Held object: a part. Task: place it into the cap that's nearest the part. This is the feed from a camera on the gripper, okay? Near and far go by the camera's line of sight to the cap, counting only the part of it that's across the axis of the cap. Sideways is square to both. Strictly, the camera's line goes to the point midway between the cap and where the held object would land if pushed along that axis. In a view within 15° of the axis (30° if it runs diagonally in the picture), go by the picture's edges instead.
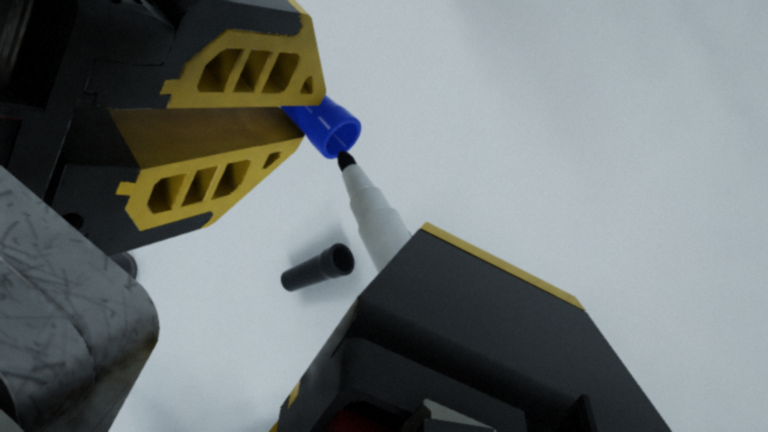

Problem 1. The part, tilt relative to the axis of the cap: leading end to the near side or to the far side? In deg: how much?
Far side, 16°

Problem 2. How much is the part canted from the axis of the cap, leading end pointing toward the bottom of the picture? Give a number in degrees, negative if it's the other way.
-12
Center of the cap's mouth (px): x=342, y=139
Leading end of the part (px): x=341, y=152
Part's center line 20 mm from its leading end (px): x=366, y=200
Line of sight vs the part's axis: 44°
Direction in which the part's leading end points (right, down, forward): [-0.36, -0.66, 0.66]
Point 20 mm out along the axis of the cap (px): x=389, y=183
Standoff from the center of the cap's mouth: 2.8 mm
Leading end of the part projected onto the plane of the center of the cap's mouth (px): x=334, y=146
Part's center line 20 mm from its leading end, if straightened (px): x=388, y=197
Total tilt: 20°
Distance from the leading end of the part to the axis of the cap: 2.8 mm
